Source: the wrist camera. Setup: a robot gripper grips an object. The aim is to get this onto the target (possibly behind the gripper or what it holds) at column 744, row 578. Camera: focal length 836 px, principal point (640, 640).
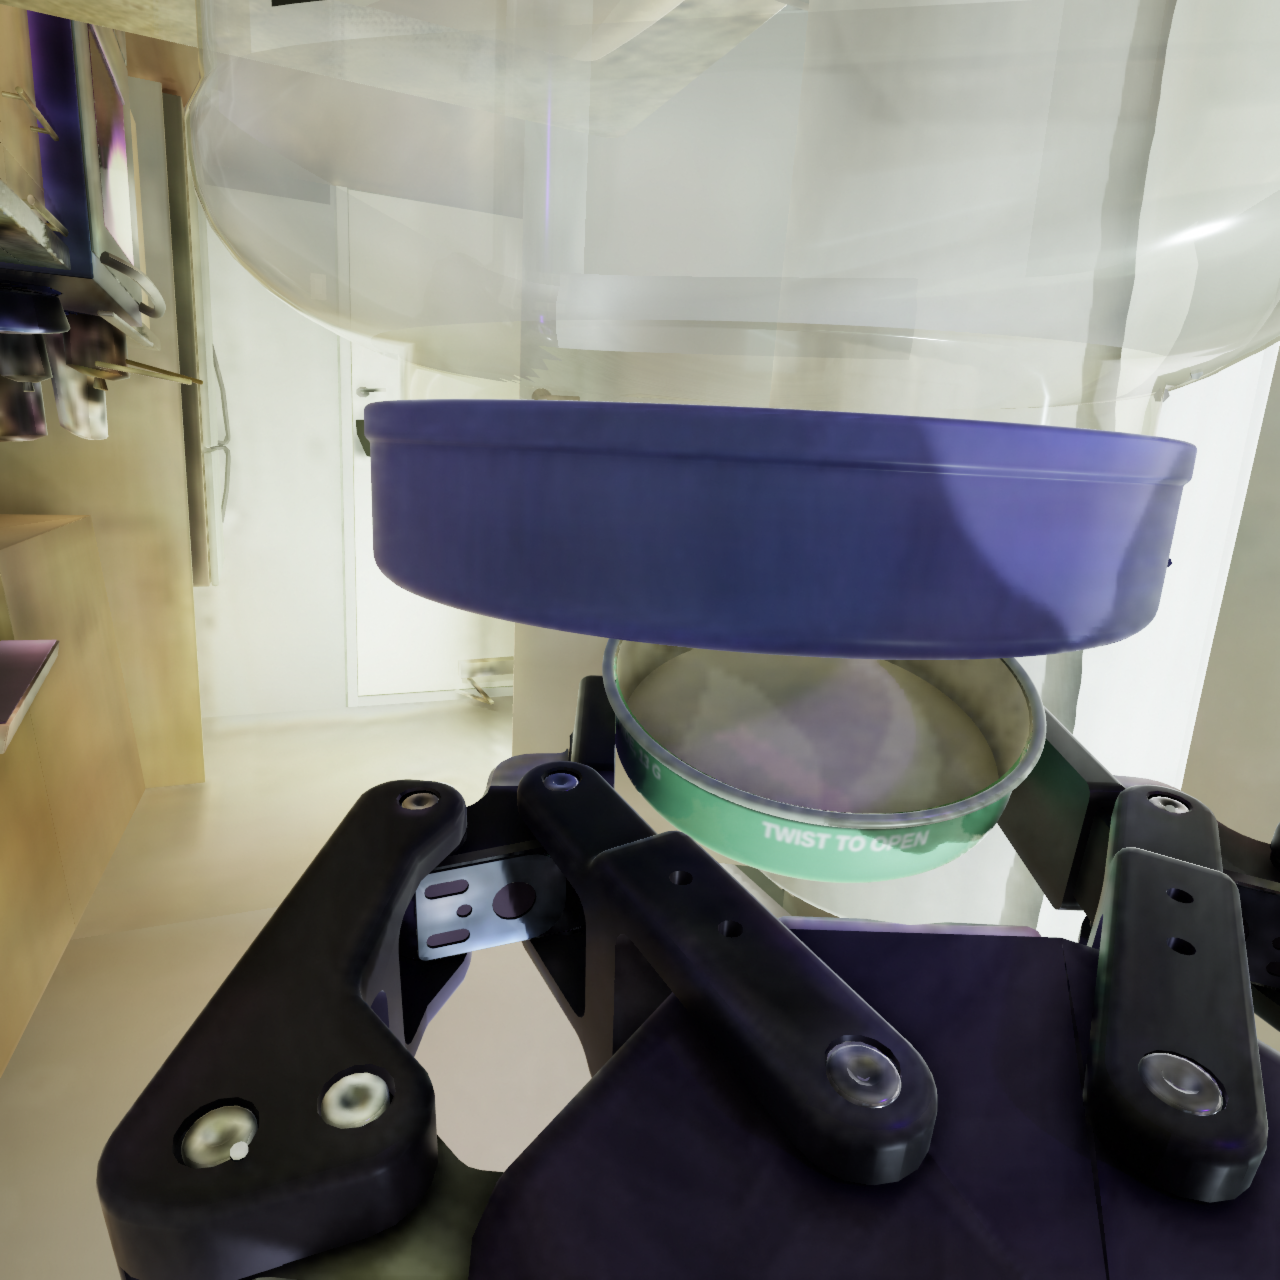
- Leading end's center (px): (817, 666)
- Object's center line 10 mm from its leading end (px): (809, 712)
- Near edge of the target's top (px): (709, 655)
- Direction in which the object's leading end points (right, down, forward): [0.04, -0.84, -0.54]
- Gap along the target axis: 16 mm
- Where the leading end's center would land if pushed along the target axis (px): (826, 577)
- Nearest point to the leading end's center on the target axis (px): (737, 671)
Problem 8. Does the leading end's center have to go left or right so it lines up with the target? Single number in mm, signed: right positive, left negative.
-13
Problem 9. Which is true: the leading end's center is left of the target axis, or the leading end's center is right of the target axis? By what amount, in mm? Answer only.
13 mm right
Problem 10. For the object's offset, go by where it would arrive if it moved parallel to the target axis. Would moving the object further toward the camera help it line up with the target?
Yes
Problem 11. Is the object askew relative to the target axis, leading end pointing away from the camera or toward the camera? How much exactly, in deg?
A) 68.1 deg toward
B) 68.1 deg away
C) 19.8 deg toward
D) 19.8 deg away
C
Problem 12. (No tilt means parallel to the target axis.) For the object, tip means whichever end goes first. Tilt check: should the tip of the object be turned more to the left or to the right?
left
